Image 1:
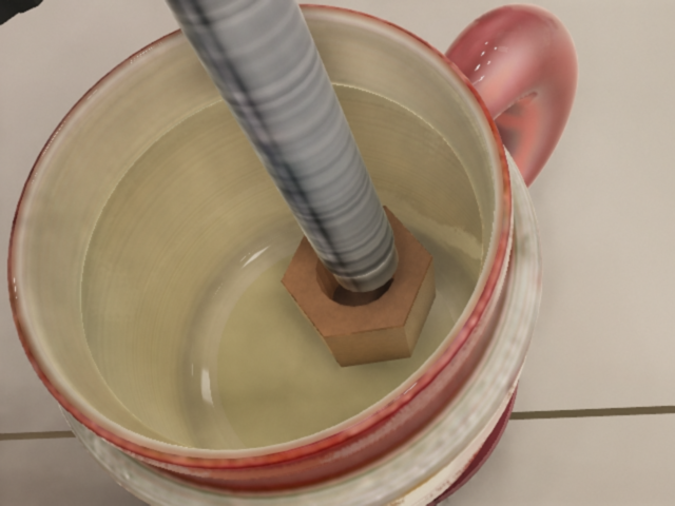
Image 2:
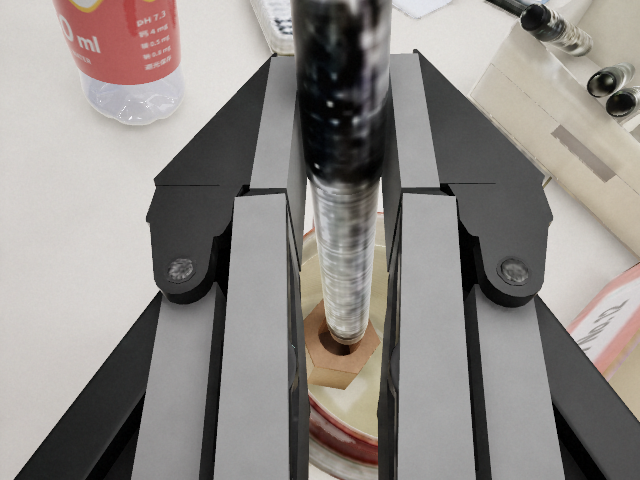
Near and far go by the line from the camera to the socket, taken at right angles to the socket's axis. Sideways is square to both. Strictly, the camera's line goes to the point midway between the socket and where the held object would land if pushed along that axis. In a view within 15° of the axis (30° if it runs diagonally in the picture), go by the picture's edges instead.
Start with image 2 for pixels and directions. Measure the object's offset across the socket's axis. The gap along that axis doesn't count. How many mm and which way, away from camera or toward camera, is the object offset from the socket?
3 mm away from the camera.
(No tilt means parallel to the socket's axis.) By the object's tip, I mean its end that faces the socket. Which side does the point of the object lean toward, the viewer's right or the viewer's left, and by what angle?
The viewer's right, 11.6°
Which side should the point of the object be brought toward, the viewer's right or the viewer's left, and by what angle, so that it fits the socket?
The viewer's left, 11.6°
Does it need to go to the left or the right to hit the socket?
left
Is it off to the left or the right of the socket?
right
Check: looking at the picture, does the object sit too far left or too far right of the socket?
Too far right
